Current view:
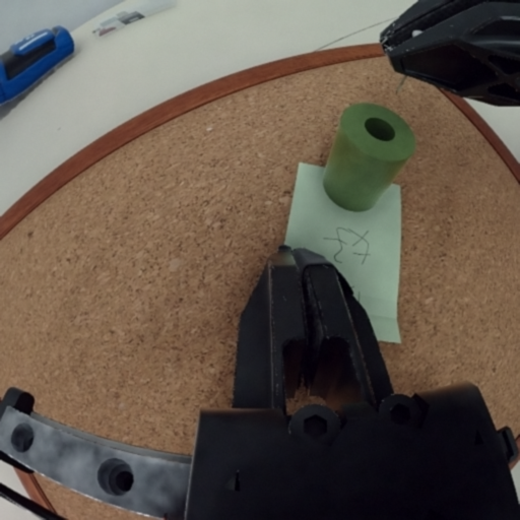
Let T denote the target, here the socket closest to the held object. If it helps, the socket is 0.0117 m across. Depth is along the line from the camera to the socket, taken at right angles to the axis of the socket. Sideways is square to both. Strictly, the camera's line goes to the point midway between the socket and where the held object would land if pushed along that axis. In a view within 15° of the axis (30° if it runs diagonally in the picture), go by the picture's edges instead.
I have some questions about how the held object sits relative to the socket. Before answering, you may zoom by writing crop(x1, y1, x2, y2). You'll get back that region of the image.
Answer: crop(320, 40, 440, 160)
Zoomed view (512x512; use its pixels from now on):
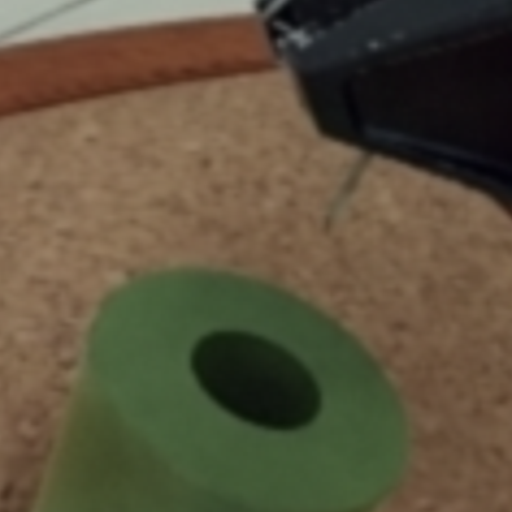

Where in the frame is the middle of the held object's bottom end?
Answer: (323, 232)

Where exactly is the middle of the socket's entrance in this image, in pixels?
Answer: (257, 378)

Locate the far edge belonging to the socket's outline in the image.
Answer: (274, 342)

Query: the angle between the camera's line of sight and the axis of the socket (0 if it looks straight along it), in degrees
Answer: 50.5 degrees

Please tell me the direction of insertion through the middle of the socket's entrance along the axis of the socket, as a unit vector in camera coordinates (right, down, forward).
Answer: [0.03, 0.28, 0.96]

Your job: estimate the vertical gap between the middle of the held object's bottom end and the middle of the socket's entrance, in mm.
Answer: 16 mm

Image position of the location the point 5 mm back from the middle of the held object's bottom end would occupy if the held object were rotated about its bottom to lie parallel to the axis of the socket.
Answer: (346, 182)

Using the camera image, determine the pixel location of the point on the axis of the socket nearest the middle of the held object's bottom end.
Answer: (323, 238)

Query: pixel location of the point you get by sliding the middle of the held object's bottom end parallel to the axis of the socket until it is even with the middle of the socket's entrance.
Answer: (258, 372)

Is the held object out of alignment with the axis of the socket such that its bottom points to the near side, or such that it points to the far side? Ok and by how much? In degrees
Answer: far side, 4.4 degrees
